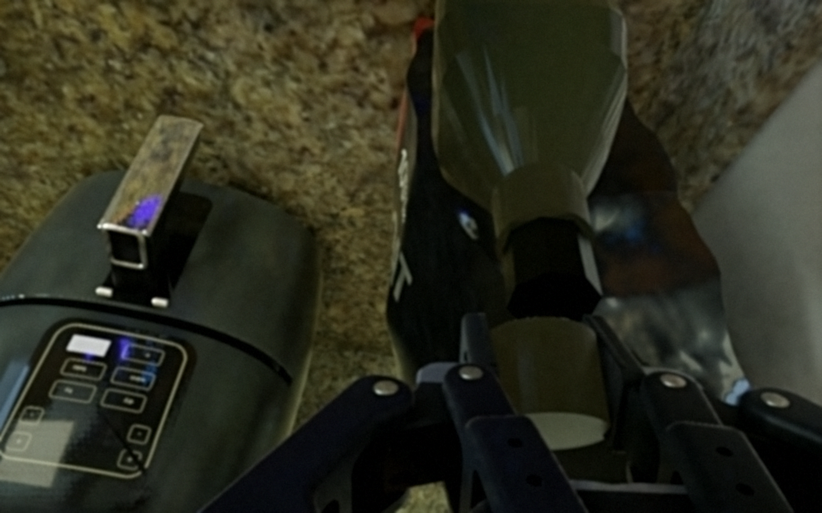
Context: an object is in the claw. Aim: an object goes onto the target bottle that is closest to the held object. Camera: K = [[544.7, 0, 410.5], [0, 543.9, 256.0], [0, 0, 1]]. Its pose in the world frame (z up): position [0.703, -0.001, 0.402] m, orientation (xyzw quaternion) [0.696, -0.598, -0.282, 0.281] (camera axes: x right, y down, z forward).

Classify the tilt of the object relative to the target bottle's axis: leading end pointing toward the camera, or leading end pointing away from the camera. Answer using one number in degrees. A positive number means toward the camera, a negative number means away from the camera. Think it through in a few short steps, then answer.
Leading end at (536, 342)
20 mm back along its center line: (544, 411)
If it were straight, that would be at (544, 406)
The difference has a component of 5.9 px away from the camera
At about 1.86 px/mm, that's 5.9 / 1.86 = 3.2 mm
Its tail end leans asin(3.2 / 20) = 9° that way, so its leading end points toward the camera
So: 9
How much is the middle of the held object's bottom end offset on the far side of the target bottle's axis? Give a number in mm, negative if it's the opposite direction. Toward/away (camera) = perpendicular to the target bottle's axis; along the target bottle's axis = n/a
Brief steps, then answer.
Leading end at (536, 342), target bottle at (553, 302)
Gap along the axis ≈ 9.3 mm
Pushed straight on, it lands at (533, 315)
Its miss has a component of 10.9 px away from the camera
Scale that way ≈ 2.1 px/mm
Offset = 10.9 / 2.1 = 5.2 mm
So: 5.2
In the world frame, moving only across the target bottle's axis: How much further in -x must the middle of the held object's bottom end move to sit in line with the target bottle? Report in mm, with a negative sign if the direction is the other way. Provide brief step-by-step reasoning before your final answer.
Move right ≈ 6.1 mm, along [0.37, -0.93, 0.00]
Move away from the camera ≈ -5.2 mm, along [-0.93, -0.37, 0.00]
x: 6.1 × 0.37 + -5.2 × -0.93 = 7.1 mm
So: -7.1
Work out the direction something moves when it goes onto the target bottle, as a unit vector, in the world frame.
[0.00, 0.00, -1.00]
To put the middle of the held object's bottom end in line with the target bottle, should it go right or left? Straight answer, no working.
right
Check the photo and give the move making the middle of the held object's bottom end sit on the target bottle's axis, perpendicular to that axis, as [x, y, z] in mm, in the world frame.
[7.1, -3.7, 0.0]
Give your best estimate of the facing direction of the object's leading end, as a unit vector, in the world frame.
[0.15, 0.04, -0.99]
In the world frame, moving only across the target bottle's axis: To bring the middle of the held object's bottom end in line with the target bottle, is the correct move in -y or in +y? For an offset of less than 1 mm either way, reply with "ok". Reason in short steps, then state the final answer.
Move right ≈ 6.1 mm, along [0.37, -0.93, 0.00]
Move away from the camera ≈ -5.2 mm, along [-0.93, -0.37, 0.00]
y: 6.1 × -0.93 + -5.2 × -0.37 = -3.7 mm
So: -y
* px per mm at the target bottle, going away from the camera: 2.2
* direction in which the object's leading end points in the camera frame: [0.04, -0.83, 0.56]
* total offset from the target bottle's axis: 8.0 mm
